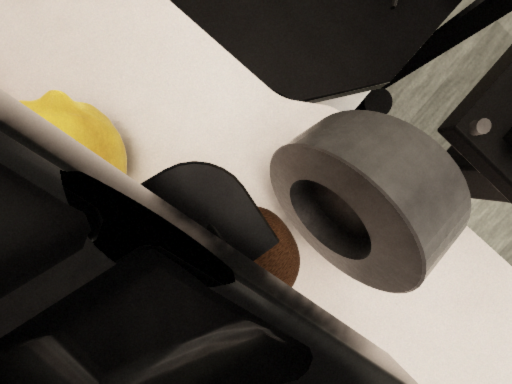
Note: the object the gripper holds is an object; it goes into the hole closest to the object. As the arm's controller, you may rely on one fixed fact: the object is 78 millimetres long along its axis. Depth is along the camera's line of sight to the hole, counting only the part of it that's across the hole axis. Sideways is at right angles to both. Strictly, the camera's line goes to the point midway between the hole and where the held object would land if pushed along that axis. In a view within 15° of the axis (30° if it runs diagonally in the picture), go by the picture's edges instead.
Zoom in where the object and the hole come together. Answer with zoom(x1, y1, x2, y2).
zoom(250, 140, 420, 310)
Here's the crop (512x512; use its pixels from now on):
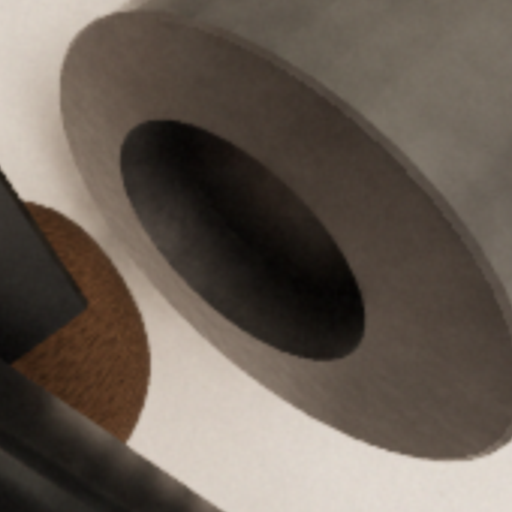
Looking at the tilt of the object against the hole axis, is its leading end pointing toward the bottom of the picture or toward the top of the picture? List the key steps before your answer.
Leading end at [113, 273]
10 mm back along its center line: [67, 302]
If it were straight, that would be at [71, 307]
The difference has a component of 6.9 px toward the top of the picture
At about 5.77 px/mm, that's 6.9 / 5.77 = 1.2 mm
Its back end leans asin(1.2 / 10) = 7° that way, so its leading end points toward the bottom of the picture
So: down
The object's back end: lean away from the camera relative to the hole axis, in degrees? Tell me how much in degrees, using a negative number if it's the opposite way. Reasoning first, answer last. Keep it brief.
If it were straight, the object would be seen about 73° from end-on
It's seen about 79° from end-on
Its back end leans 79 - 73 = 6° further from the camera, so its leading end points nearer to the camera
So: +6
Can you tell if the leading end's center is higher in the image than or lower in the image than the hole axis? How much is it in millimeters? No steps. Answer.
8.2 mm higher
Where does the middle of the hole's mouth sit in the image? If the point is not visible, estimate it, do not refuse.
[221, 241]
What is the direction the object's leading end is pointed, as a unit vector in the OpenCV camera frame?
[0.85, -0.51, 0.15]
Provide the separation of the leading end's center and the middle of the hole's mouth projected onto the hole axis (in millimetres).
19.0
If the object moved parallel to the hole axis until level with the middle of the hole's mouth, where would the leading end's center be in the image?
[186, 211]
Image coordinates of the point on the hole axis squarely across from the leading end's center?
[147, 307]
